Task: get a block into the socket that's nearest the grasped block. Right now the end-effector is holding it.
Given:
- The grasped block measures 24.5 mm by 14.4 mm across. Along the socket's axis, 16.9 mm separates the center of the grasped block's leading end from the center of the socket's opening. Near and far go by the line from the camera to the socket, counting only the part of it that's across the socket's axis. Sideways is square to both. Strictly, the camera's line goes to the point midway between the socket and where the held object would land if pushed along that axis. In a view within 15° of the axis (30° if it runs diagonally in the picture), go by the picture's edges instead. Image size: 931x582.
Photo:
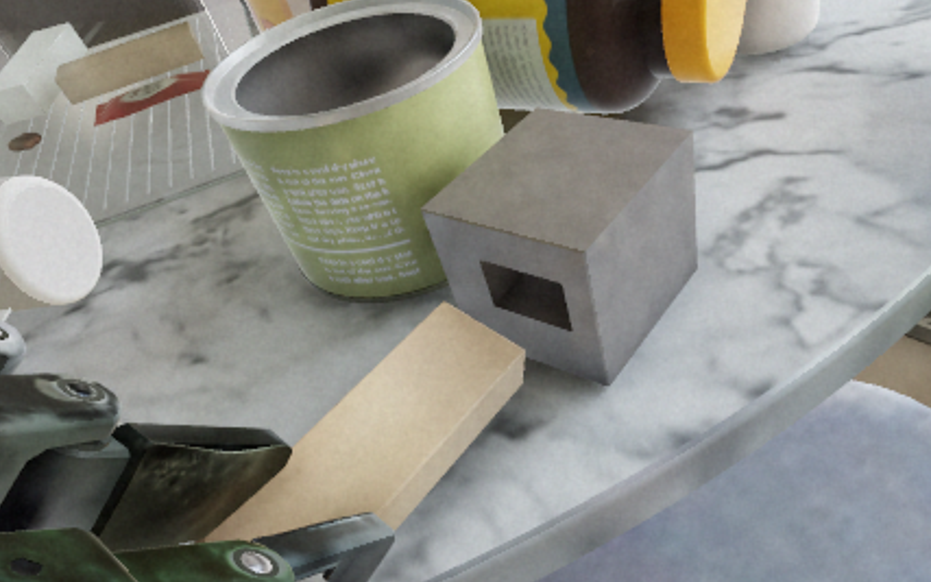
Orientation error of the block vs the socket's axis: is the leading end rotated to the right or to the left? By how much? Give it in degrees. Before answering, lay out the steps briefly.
Leading end at (484, 341)
50 mm back along its center line: (341, 493)
If it were straight, that would be at (343, 495)
The difference has a component of 3.7 px to the left
At about 4.79 px/mm, that's 3.7 / 4.79 = 0.8 mm
Its back end leans asin(0.8 / 50) = 1° that way, so its leading end points to the right
So: 1° right
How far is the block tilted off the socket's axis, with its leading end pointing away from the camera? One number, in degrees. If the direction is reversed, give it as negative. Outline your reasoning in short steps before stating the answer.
If it were straight, the block would be seen about 62° from end-on
It's seen about 62° from end-on
Its back end leans 62 - 62 = 0°
So: 0
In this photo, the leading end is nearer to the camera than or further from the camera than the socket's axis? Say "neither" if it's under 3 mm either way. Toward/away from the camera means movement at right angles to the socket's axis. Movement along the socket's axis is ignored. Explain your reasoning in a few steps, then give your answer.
Leading end at (484, 341), socket at (525, 295)
Gap along the axis ≈ 16.9 mm
Pushed straight in, it lands at (523, 299)
Its miss has a component of 3.8 px further from the camera
Scale that way ≈ 2.12 px/mm
Offset = 3.8 / 2.12 = 1.8 mm
So: neither
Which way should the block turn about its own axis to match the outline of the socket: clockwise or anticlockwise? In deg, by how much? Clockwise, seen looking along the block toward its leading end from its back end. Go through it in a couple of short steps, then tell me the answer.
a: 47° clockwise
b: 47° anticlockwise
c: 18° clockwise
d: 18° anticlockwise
Across its leading end, its midline runs from (445, 317) to (525, 366)
Matched to the socket, that would run from (447, 328) to (523, 356)
So it's rolled about 18° clockwise
So: d
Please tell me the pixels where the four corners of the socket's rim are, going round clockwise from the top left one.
(478, 259), (562, 283), (572, 332), (494, 306)
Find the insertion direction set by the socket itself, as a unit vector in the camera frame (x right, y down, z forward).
[0.54, -0.70, 0.47]
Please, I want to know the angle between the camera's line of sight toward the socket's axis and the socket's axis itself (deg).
57
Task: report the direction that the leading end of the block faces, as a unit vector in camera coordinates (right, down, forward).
[0.55, -0.68, 0.48]
